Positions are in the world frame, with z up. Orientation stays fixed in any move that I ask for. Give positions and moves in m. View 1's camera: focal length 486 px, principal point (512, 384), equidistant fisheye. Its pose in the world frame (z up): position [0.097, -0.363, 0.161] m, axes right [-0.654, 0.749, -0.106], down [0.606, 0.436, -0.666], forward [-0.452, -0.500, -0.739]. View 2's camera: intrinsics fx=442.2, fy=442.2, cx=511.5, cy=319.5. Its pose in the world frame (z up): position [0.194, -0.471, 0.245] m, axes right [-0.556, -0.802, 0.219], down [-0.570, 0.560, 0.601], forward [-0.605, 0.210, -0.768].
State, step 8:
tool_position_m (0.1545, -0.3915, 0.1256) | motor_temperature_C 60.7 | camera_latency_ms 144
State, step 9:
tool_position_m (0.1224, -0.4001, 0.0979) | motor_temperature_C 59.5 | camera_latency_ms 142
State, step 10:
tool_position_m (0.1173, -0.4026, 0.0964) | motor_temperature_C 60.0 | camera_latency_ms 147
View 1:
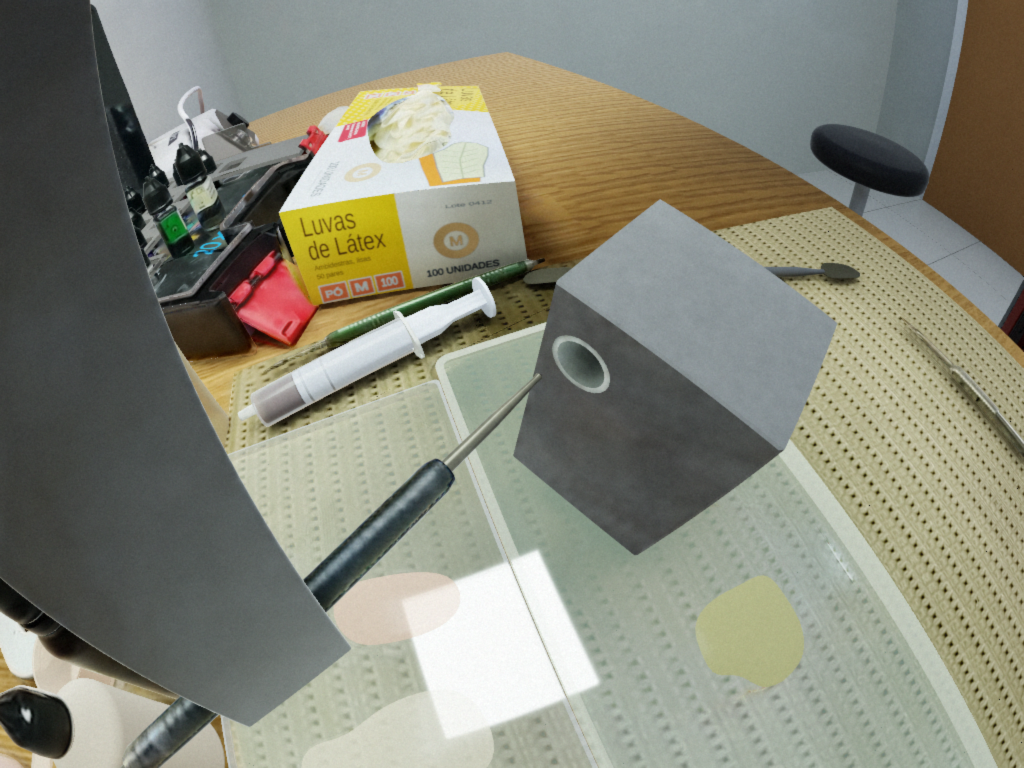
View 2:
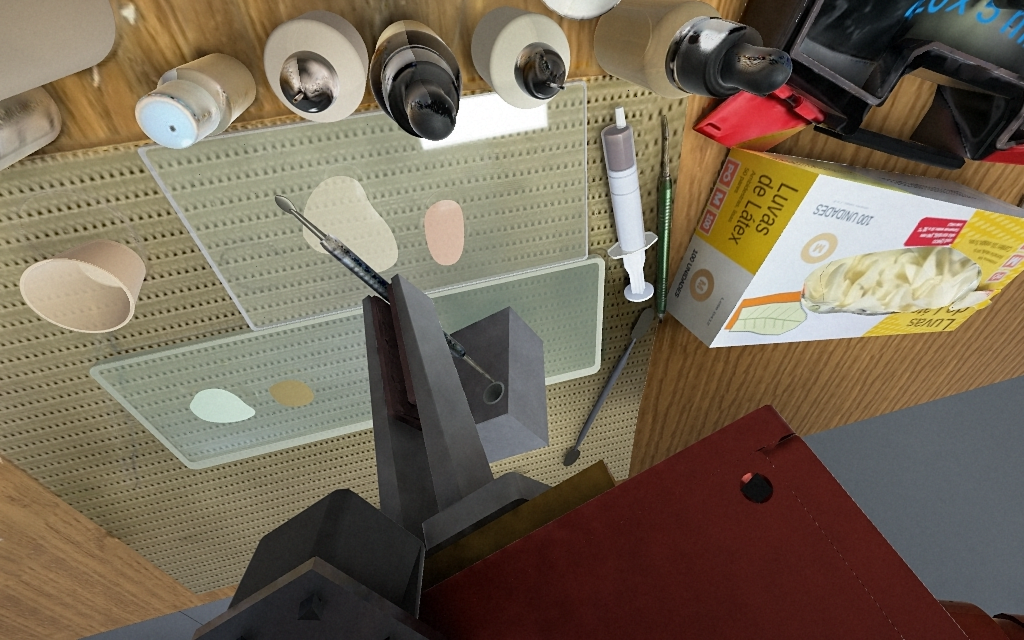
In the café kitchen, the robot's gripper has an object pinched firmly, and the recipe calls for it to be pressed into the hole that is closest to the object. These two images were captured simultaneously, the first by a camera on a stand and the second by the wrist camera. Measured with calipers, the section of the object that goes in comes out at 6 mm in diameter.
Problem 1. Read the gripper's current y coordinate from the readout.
-0.4026 m
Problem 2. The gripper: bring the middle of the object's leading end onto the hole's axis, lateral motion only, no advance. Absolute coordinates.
(0.1173, -0.3980, 0.0969)
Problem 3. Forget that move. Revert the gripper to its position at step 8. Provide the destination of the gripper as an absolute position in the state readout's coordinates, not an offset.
(0.1545, -0.3915, 0.1256)
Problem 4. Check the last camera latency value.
147 ms
